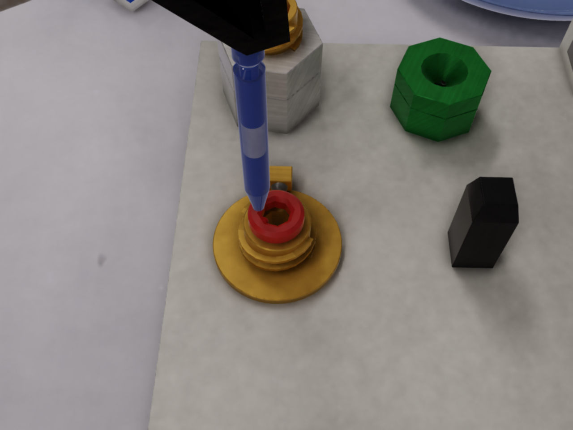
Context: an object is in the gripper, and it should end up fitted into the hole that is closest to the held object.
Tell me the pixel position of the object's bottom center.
(258, 207)
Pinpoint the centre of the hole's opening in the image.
(275, 211)
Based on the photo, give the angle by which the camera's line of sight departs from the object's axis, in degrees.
35
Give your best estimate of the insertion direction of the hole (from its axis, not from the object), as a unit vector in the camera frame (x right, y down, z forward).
[0.00, 0.54, 0.84]
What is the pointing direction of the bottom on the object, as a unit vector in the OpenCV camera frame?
[0.00, 0.56, 0.83]
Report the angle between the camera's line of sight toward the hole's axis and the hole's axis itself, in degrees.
33
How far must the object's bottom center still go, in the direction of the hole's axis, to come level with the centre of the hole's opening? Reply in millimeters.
3.8 mm
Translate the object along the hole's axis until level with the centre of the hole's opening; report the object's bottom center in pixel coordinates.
(258, 213)
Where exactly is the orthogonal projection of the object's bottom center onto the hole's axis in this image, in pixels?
(275, 204)
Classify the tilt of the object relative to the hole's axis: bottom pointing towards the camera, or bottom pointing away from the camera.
towards
